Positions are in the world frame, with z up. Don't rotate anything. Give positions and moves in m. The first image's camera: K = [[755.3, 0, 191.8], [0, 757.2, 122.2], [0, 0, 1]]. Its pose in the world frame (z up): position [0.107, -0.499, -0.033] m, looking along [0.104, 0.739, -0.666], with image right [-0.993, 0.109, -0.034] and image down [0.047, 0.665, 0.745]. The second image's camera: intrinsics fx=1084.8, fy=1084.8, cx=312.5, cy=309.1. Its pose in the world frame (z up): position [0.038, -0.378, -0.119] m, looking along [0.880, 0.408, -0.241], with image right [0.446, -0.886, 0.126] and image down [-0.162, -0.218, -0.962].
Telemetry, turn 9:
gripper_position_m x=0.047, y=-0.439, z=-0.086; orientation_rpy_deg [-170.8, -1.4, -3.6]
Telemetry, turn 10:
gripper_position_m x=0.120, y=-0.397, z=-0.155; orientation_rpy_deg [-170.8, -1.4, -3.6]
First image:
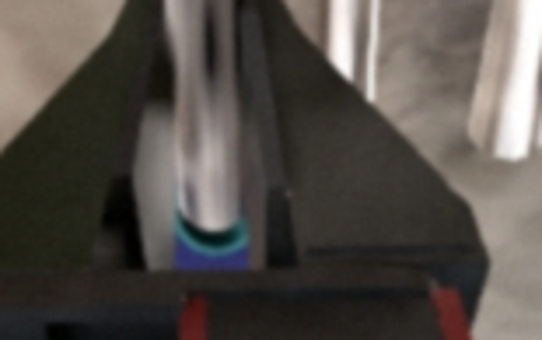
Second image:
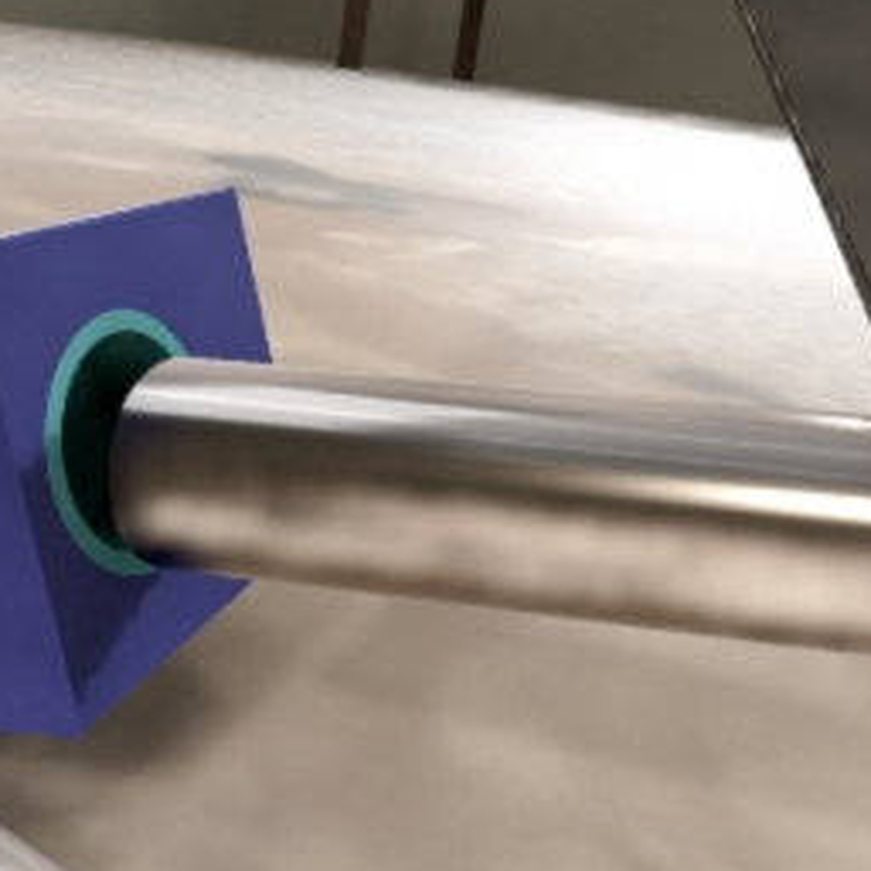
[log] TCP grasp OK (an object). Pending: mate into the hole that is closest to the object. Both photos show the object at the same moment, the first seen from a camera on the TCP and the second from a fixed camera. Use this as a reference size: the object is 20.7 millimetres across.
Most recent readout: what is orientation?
[-170.8, -1.4, -3.6]
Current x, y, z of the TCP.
x=0.120, y=-0.397, z=-0.155
